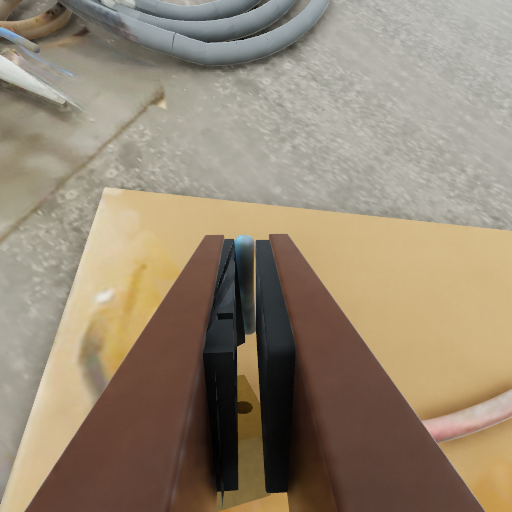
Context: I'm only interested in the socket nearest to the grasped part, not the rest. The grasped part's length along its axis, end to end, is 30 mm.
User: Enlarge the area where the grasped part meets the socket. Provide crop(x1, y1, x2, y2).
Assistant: crop(160, 210, 410, 460)
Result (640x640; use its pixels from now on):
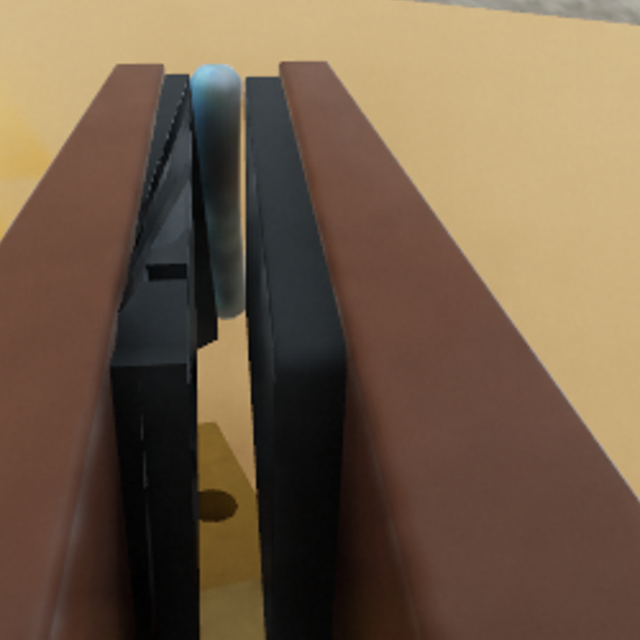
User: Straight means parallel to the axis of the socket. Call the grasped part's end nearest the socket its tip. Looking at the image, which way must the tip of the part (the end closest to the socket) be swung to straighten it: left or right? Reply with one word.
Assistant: left
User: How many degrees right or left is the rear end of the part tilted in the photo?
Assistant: 5.4° left.
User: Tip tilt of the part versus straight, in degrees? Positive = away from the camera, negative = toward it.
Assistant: +22.4°
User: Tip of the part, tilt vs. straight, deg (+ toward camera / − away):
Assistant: -22.4°
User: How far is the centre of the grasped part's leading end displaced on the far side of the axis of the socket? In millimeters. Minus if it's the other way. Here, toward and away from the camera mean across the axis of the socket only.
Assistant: -1.8
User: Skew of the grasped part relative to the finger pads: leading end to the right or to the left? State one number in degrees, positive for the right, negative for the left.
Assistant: 1.4
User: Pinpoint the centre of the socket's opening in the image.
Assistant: (212, 505)
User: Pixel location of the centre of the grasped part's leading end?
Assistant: (227, 310)
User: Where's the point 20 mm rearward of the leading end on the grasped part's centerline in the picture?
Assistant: (219, 161)
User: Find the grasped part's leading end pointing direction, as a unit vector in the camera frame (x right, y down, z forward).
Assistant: [0.02, 0.85, 0.53]
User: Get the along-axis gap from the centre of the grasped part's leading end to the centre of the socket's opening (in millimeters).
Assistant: 25.3 mm
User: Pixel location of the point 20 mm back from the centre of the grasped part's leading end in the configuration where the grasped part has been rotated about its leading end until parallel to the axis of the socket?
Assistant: (241, 132)
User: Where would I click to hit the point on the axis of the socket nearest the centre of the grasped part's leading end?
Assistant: (228, 303)
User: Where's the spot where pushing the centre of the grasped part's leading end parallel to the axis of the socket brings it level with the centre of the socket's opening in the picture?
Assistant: (211, 515)
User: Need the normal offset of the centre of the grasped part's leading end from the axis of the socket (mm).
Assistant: 1.8 mm
